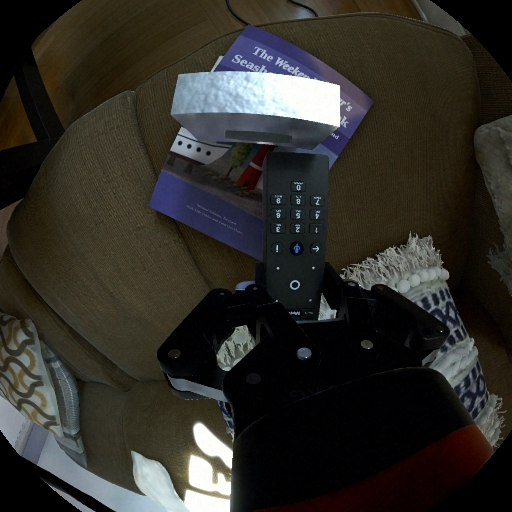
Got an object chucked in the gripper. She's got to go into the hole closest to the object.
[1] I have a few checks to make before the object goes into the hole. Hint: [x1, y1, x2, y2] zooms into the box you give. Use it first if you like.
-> [180, 80, 490, 390]
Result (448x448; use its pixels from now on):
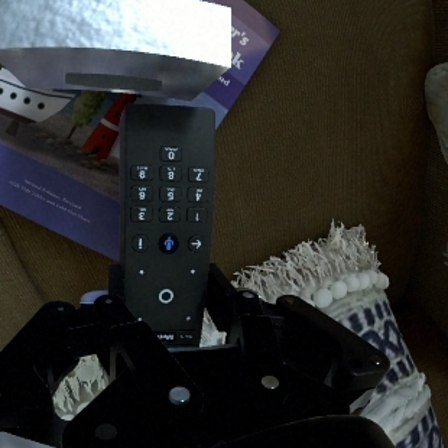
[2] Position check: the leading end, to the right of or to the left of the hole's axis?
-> Right
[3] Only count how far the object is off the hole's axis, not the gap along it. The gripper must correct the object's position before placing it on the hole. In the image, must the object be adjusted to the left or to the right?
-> To the left
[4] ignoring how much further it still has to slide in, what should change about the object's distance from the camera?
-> make it closer
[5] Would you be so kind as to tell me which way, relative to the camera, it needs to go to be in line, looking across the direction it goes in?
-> Toward the camera
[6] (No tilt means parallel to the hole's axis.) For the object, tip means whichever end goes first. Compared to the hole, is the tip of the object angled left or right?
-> Left.
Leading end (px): (167, 108)
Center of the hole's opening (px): (112, 82)
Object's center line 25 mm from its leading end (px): (167, 156)
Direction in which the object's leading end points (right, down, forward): [0.00, -0.97, -0.24]
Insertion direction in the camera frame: [0.09, -0.96, -0.26]
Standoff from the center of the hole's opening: 8.9 mm
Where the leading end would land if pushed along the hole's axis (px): (168, 91)
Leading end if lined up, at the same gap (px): (111, 99)
